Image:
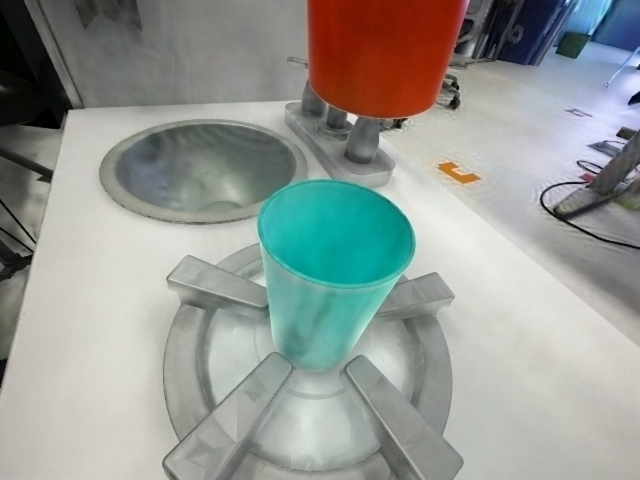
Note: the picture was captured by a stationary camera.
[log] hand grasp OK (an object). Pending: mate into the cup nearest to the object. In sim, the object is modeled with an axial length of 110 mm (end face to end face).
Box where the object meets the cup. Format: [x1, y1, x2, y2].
[150, 0, 540, 390]
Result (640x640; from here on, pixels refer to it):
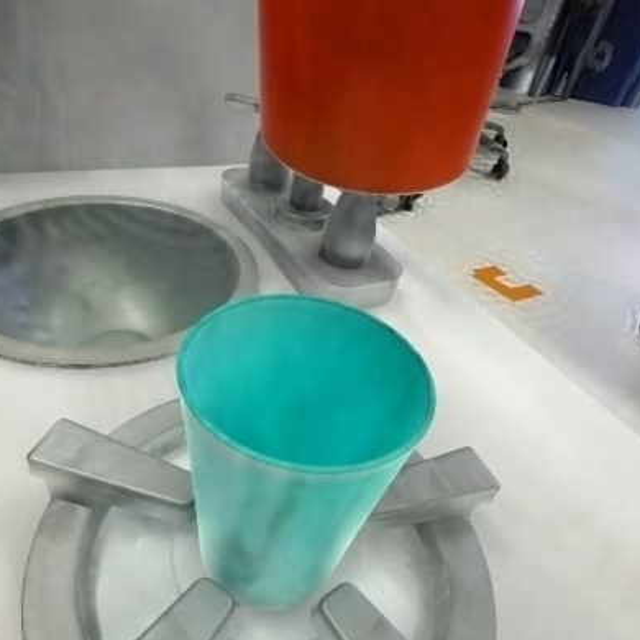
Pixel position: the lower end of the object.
(363, 145)
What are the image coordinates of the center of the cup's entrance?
(308, 365)
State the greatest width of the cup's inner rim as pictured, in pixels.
250
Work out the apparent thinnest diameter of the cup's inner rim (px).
163
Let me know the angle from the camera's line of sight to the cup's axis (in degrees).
50
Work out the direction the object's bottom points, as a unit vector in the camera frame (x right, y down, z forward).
[-0.07, 0.63, 0.78]
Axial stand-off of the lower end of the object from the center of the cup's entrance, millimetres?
33 mm
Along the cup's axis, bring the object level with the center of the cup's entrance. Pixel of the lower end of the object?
(325, 309)
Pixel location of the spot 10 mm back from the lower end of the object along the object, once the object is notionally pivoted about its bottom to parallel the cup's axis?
(380, 75)
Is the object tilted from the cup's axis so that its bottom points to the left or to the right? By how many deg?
2° right
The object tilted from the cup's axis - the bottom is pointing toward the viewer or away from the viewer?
away
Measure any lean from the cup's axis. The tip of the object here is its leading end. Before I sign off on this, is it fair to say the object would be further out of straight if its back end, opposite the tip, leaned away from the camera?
No
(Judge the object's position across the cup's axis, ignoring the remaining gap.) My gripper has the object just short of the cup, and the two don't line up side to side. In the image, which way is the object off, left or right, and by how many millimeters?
Right, 1 mm
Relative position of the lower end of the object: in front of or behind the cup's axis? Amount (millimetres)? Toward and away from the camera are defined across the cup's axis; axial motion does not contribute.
20 mm behind
